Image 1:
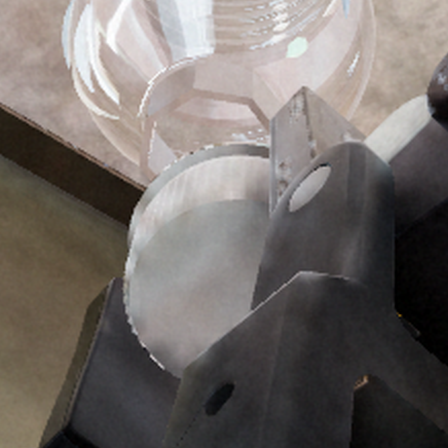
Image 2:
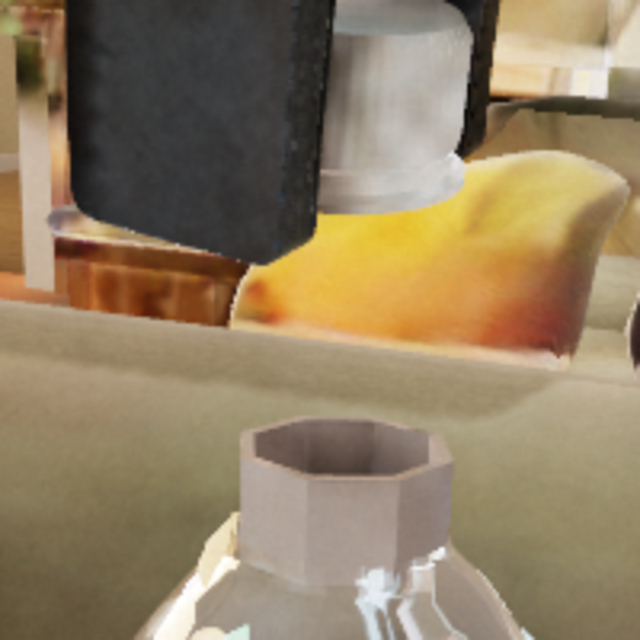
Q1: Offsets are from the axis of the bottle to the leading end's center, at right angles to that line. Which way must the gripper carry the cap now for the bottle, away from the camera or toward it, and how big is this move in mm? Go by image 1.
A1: Away from the camera, 3.7 mm.

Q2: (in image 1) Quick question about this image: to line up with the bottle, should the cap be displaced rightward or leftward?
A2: It should be displaced leftward.

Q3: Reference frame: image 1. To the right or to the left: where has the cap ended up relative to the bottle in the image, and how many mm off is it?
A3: To the right, 5.3 mm

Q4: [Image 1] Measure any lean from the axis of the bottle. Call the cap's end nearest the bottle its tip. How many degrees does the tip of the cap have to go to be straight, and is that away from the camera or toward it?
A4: 12°, toward the camera
